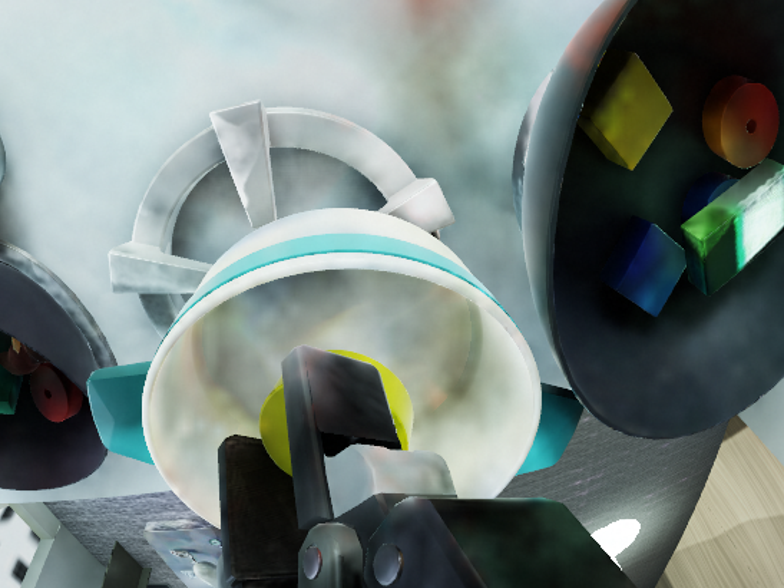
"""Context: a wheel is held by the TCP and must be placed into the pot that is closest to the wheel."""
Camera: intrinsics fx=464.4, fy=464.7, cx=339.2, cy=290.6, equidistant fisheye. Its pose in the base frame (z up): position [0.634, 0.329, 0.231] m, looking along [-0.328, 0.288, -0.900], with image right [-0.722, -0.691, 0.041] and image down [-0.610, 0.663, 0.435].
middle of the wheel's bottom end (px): x=343, y=410
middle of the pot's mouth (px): x=344, y=452
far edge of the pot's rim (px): x=352, y=555
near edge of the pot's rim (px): x=331, y=269
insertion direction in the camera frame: [-0.04, -0.43, 0.90]
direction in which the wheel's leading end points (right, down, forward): [0.23, -0.36, 0.90]
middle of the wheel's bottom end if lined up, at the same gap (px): x=345, y=466
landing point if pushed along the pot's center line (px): x=342, y=396
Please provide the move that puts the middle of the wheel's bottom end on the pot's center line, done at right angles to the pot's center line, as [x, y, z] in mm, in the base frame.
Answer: [-15.8, 15.2, 0.0]
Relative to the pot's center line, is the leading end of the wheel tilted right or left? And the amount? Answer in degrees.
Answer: 16° right
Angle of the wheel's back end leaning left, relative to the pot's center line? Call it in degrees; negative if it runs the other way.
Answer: 16
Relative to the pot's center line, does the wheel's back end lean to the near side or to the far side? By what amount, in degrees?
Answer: 5° to the near side
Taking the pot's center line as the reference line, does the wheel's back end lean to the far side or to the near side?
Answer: near side
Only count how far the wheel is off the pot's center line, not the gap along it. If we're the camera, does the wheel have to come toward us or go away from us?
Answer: away from us
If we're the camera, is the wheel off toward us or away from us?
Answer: toward us
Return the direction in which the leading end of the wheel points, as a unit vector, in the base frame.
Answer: [-0.24, -0.14, -0.96]
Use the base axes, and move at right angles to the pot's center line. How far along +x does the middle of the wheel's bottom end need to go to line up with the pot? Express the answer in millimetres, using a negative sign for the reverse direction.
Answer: -15.8
